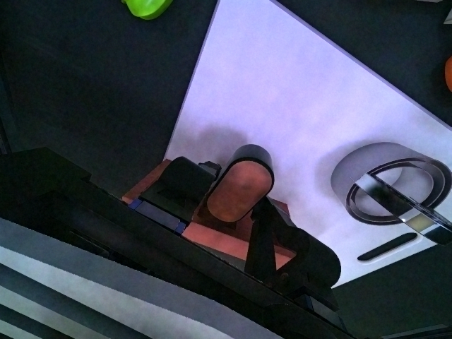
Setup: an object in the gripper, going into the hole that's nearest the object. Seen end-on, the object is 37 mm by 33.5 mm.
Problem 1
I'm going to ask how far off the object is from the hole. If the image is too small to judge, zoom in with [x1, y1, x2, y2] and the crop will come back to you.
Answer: [150, 120, 300, 270]
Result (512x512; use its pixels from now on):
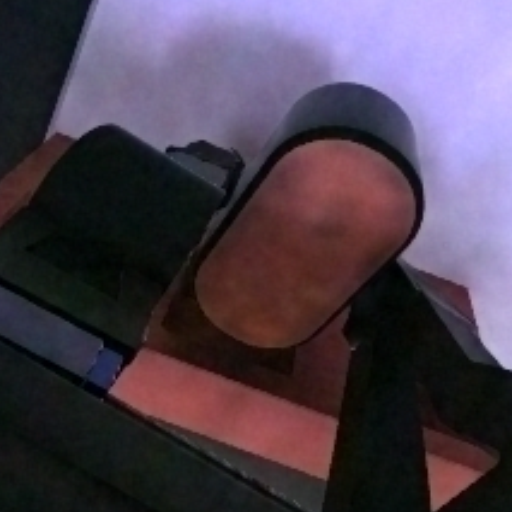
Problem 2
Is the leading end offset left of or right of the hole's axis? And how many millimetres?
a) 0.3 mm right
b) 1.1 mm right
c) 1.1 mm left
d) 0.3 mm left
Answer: c
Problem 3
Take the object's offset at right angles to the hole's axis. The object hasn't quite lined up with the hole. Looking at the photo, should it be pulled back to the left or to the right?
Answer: It should be pulled back to the right.
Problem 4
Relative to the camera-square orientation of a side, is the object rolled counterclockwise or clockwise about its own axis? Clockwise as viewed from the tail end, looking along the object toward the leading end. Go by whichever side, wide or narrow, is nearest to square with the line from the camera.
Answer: counterclockwise
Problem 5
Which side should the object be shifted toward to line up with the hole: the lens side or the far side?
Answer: the far side
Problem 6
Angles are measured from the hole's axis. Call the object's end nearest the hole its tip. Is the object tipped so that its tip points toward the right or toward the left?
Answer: Its tip points toward the left.
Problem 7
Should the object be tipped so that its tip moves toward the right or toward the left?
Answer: Its tip should move toward the right.
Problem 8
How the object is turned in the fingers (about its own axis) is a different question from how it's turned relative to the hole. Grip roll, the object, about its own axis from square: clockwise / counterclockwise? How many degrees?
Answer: clockwise, 1.4°
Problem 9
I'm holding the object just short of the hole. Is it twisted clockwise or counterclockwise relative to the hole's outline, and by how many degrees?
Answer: Clockwise, 3.2 degrees.
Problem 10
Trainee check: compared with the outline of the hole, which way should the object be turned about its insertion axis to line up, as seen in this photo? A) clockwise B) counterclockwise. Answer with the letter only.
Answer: B
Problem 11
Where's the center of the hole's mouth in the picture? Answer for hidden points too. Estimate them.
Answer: x=238, y=306
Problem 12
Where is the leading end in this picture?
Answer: x=239, y=296
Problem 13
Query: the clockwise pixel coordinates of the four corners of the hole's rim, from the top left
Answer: x=194, y=248, x=303, y=289, x=292, y=377, x=159, y=328
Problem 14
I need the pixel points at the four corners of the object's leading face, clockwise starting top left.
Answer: x=231, y=249, x=271, y=275, x=248, y=353, x=199, y=322
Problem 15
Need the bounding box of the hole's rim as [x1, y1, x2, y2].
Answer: [159, 248, 303, 377]
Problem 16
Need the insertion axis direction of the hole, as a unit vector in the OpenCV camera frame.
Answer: [-0.32, 0.80, 0.52]
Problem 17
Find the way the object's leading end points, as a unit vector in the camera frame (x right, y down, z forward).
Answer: [-0.51, 0.71, 0.48]
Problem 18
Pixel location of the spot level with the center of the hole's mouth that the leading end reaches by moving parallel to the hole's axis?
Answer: x=232, y=311
